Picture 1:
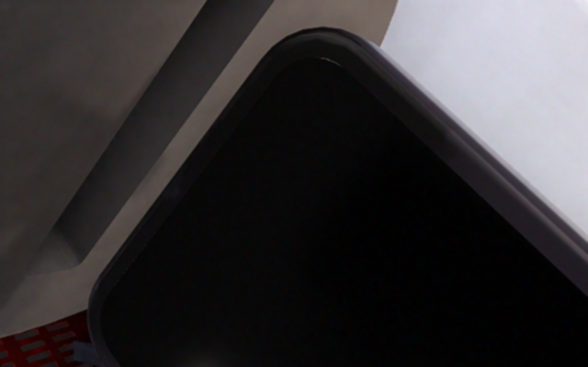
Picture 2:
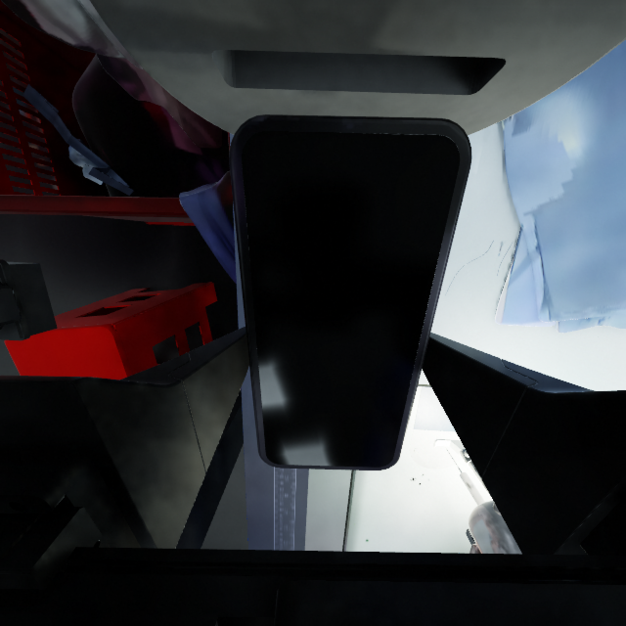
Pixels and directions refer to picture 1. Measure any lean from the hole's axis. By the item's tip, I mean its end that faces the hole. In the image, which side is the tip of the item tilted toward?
Left
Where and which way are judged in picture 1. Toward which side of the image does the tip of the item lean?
Left
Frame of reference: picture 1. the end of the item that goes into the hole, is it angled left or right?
left
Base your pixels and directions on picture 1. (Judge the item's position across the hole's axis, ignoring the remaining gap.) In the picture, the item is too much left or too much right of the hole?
Too much right
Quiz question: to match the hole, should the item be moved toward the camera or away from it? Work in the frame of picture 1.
Toward it
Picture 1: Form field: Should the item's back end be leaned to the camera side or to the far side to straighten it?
The back end should be leaned 5° to the camera side.
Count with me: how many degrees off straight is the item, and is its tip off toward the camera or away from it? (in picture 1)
5 degrees, toward the camera.
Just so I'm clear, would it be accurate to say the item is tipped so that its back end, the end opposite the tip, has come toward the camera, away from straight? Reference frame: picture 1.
No
